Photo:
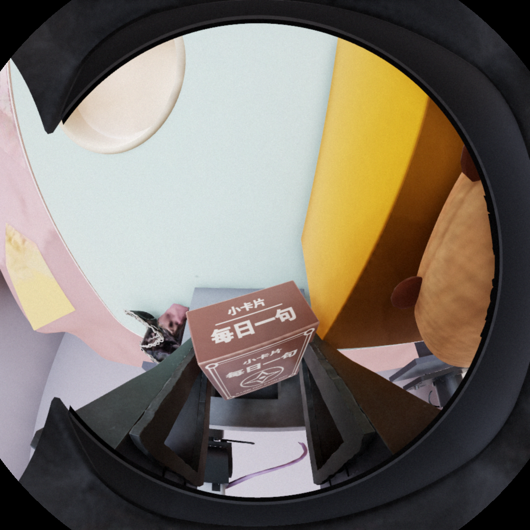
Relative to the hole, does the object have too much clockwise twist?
No.
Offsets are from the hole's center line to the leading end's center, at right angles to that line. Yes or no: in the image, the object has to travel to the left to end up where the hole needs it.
Yes
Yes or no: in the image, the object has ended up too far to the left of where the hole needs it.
No
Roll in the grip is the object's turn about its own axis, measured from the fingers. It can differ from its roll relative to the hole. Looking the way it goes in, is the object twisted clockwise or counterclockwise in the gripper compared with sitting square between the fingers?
It's twisted counterclockwise in the gripper.
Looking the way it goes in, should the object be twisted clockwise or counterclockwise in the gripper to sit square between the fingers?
It should be twisted clockwise in the gripper.
